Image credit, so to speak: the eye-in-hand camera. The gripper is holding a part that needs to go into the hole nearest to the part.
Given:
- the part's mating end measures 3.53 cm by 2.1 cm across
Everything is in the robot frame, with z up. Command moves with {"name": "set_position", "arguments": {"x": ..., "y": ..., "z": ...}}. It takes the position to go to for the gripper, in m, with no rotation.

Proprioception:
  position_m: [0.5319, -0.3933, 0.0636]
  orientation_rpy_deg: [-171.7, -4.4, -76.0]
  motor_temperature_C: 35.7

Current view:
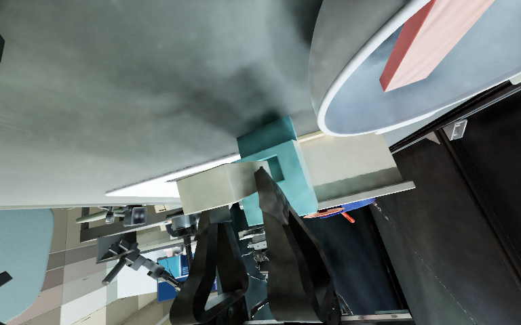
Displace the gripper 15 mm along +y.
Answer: {"name": "set_position", "arguments": {"x": 0.5319, "y": -0.3783, "z": 0.0636}}
